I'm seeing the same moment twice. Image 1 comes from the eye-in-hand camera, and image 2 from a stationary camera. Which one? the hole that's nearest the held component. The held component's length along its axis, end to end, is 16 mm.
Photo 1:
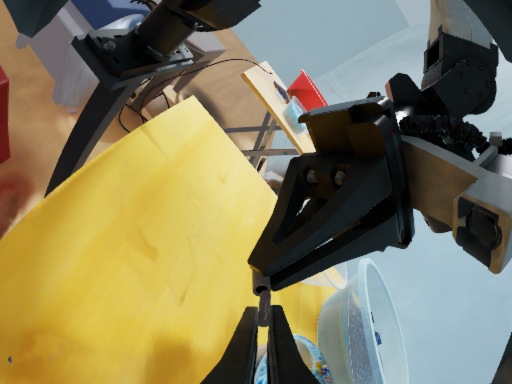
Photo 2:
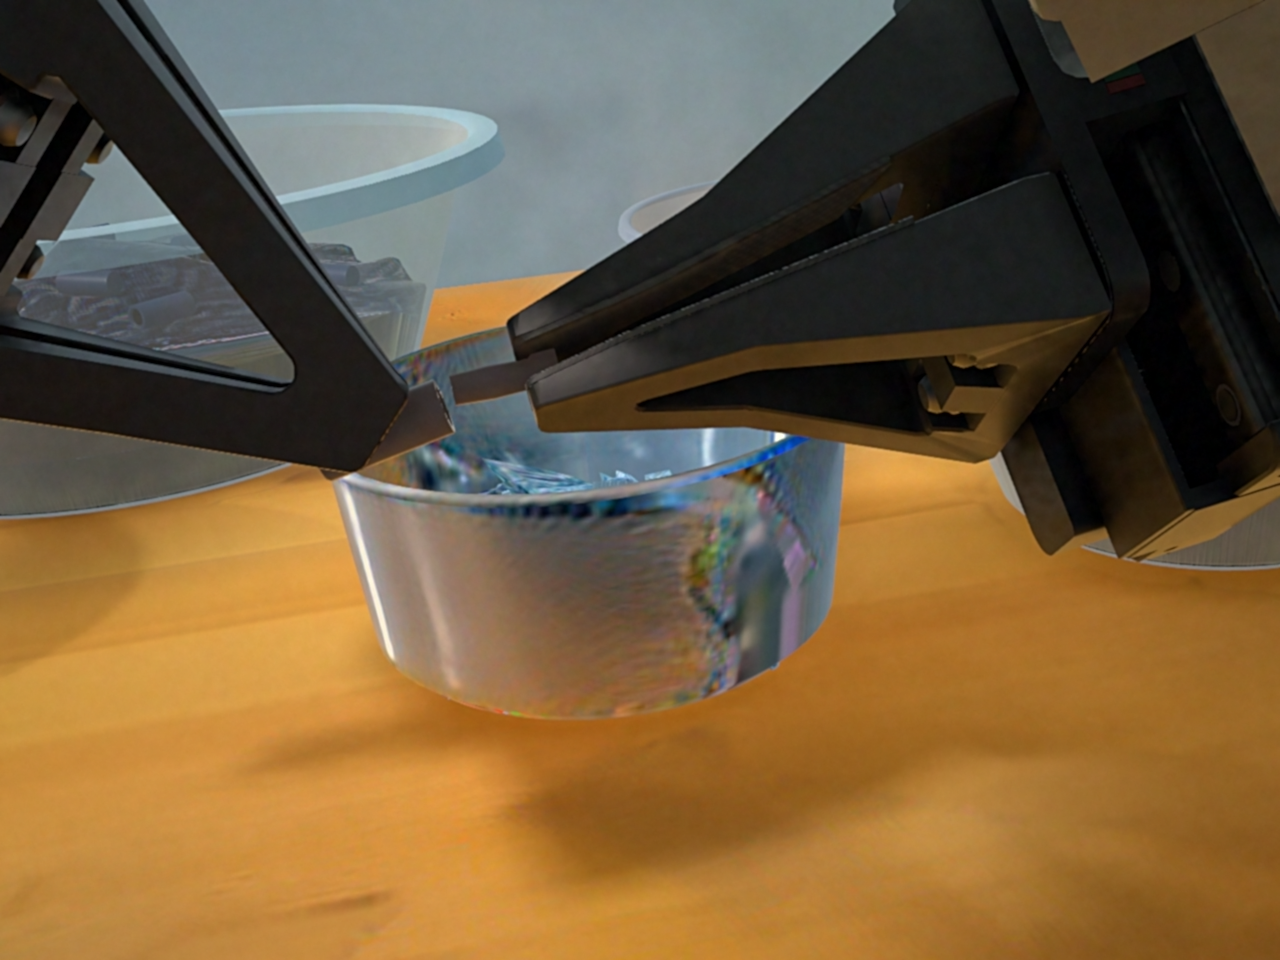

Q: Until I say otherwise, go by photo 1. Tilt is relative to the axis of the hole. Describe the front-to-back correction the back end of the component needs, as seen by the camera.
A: Leaning toward the camera
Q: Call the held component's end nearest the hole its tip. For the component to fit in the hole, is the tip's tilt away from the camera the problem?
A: No
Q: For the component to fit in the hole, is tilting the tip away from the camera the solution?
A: Yes
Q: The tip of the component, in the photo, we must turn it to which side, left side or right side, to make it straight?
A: left
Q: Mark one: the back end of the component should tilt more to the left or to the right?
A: right
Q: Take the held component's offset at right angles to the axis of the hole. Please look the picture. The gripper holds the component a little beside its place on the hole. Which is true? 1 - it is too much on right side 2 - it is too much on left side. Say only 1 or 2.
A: 1
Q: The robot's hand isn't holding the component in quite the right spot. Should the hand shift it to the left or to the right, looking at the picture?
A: It should shift it to the left.
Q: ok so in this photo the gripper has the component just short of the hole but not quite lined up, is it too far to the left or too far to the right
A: too far to the right
